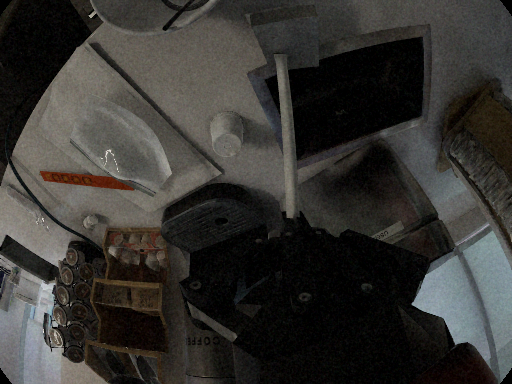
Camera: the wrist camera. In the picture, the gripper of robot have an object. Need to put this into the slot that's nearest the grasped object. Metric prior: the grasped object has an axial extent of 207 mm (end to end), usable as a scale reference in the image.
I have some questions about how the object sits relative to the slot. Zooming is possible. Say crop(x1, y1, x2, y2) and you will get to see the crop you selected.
crop(210, 20, 310, 120)
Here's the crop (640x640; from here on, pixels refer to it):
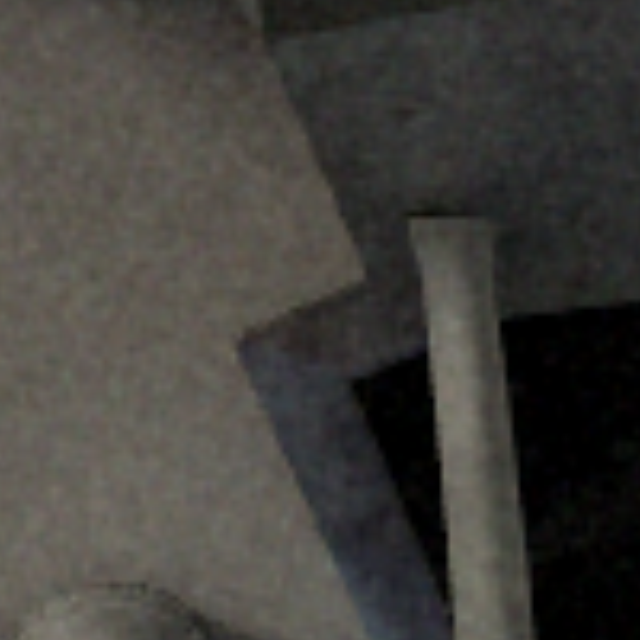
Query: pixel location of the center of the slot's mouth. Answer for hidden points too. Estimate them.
x=438, y=218
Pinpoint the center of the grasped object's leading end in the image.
x=450, y=218
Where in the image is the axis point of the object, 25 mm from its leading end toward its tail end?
x=467, y=350
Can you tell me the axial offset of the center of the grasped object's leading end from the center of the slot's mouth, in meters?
0.0023
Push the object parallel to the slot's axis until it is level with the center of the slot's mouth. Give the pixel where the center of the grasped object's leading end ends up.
x=448, y=206
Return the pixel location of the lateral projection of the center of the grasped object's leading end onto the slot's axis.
x=440, y=230
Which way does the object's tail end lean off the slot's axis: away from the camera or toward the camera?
Toward
